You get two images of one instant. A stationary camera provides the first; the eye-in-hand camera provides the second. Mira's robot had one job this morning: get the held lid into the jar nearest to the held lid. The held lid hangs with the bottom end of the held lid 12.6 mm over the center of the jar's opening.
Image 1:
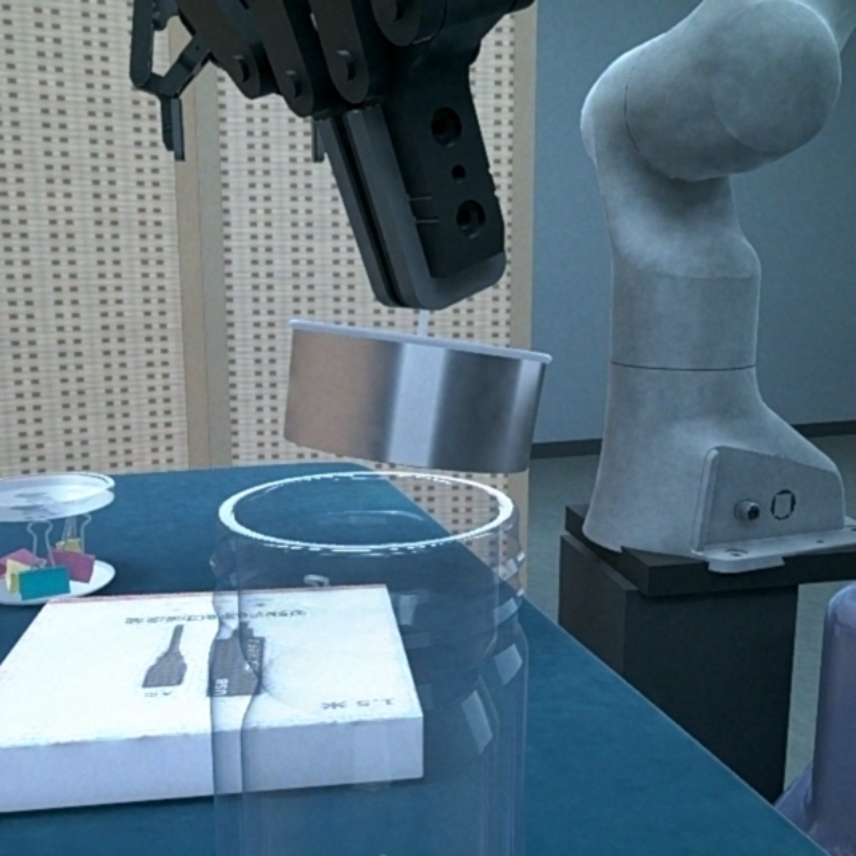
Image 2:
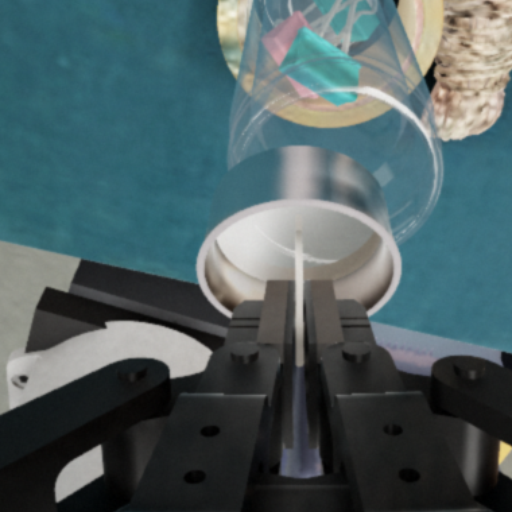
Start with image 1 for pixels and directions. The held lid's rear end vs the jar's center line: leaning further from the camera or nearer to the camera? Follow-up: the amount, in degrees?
Further, 6 degrees
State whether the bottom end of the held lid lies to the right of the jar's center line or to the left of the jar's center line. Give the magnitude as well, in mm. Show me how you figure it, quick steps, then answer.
Leading end at (405, 451), jar at (368, 504)
Gap along the axis ≈ 12.6 mm
Pushed straight in, it lands at (406, 514)
Its miss has a component of 37.8 px to the right
Scale that way ≈ 5.0 px/mm
Offset = 37.8 / 5.0 = 7.6 mm
Answer: Right, 7.6 mm
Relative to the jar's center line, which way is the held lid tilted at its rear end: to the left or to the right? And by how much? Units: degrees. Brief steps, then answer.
Leading end at (405, 451)
20 mm back along its center line: (419, 348)
If it were straight, that would be at (405, 348)
The difference has a component of 14.6 px to the right
At about 5.23 px/mm, that's 14.6 / 5.23 = 2.8 mm
Its rear end leans asin(2.8 / 20) = 8° that way, so its leading end points to the left
Answer: Right, 8 degrees
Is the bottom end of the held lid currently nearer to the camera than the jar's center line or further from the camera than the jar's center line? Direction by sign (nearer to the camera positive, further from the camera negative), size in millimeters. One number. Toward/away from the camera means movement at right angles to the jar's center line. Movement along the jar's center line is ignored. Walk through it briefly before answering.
Image 1: leading end at (405, 451), jar at (368, 504)
Image 2: leading end at (298, 214), jar at (335, 182)
Let g be the gap along the axis, d the offset away from image 1's camera, and s the offset to the right in image 1
s ≈ 7.6 mm
In image 1 it looks 10.1 mm out along the axis: 0.97 g + 0.26 d - 0.01 s = 10.1
In image 2 it looks -10.8 mm across the axis (right is positive): 0.8 d - 0.6 s = -10.8
Solving: g = 12.6 mm, d = -7.8 mm
Answer: 7.8
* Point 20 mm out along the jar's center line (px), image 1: (366, 407)
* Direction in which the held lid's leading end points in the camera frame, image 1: [-0.13, 0.99, 0.08]
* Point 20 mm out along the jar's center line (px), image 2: (339, 222)
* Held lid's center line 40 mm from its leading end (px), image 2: (299, 336)
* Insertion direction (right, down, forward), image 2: [0.00, -0.57, 0.82]
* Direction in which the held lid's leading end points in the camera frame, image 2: [-0.01, -0.70, 0.72]
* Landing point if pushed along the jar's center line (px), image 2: (298, 189)
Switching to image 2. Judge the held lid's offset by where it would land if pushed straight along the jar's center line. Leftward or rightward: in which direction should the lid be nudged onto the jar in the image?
Rightward
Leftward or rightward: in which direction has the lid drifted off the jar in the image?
Leftward
